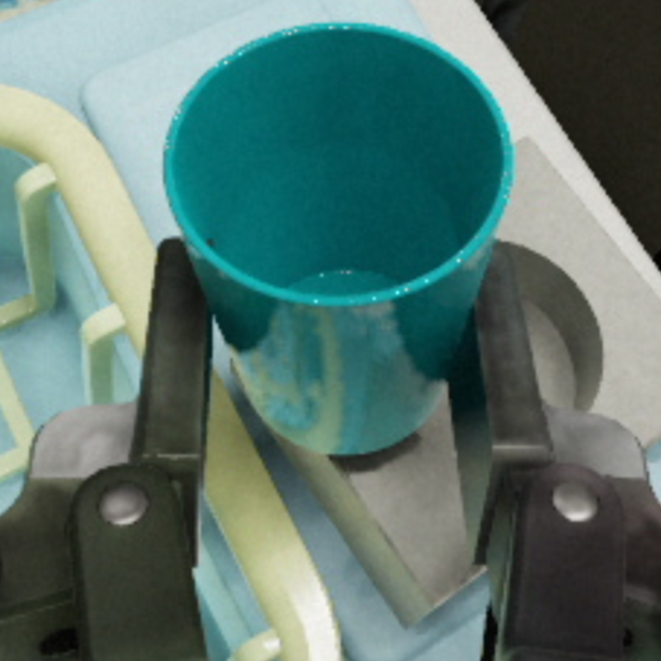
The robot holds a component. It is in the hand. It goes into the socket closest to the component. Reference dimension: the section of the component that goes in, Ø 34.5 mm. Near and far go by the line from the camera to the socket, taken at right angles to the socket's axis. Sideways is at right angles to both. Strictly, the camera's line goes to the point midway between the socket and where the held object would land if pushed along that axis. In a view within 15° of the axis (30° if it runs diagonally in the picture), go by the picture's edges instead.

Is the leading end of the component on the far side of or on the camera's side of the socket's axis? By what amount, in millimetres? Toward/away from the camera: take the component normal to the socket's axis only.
Camera's side, 13.7 mm
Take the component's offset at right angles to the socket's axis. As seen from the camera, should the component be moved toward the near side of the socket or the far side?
far
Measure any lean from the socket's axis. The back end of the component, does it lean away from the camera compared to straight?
Yes
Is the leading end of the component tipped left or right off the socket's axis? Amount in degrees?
Right, 10 deg
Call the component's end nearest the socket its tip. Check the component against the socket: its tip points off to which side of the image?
Right
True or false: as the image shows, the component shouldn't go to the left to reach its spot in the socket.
True
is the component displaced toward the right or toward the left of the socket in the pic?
toward the left
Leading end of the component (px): (346, 361)
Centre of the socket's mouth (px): (489, 346)
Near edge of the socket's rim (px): (444, 451)
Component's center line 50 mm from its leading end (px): (339, 167)
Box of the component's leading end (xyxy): [243, 272, 449, 457]
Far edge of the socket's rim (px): (532, 249)
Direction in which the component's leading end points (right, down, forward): [-0.02, 0.56, 0.83]
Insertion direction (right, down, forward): [-0.13, 0.41, 0.90]
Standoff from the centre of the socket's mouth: 5.1 mm
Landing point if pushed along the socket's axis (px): (343, 371)
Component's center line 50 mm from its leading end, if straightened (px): (384, 233)
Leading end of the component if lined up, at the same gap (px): (496, 336)
